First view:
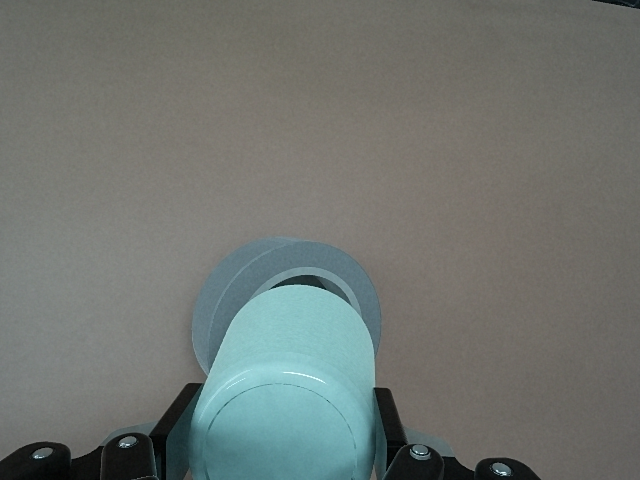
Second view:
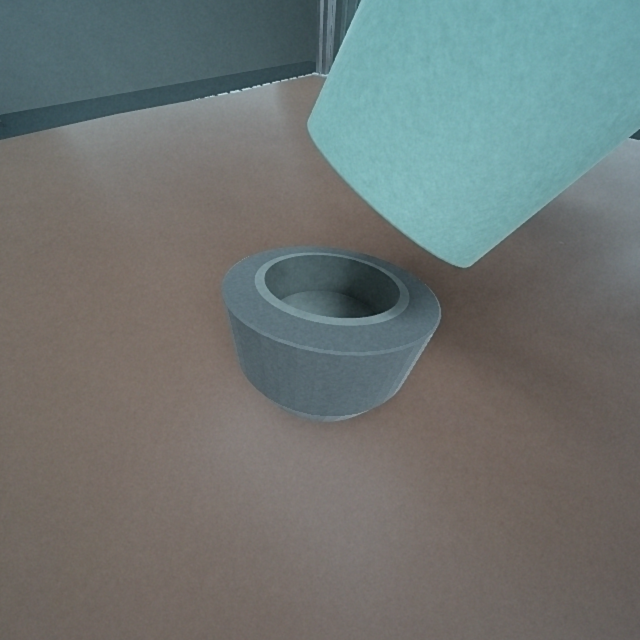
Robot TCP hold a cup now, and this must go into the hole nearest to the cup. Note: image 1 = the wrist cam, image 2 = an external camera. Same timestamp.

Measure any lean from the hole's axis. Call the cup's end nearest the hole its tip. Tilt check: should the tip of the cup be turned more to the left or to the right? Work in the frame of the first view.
left

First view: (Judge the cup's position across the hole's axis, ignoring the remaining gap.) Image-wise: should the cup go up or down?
Down

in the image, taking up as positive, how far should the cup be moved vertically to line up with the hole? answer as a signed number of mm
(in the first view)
-4 mm

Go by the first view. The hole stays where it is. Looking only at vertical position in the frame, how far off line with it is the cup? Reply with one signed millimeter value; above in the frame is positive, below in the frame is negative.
+4 mm

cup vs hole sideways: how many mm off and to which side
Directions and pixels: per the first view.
23 mm, left
